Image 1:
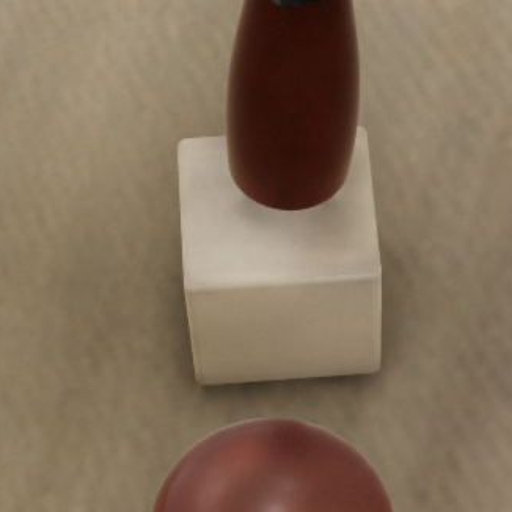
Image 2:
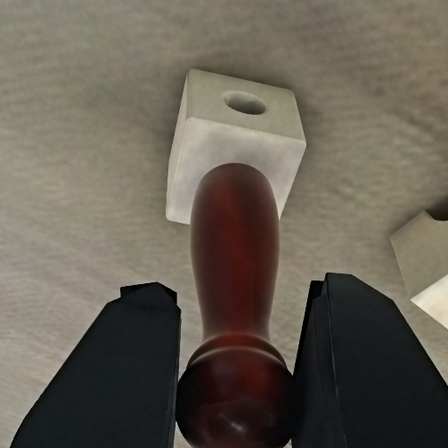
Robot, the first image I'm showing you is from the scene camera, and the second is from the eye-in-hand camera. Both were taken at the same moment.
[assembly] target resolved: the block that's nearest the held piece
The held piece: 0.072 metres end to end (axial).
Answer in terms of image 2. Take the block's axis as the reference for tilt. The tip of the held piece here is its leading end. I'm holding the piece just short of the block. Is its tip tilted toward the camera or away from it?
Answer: Away from the camera.

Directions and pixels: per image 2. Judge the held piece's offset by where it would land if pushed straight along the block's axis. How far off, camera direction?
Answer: 2.1 mm too close to the camera.
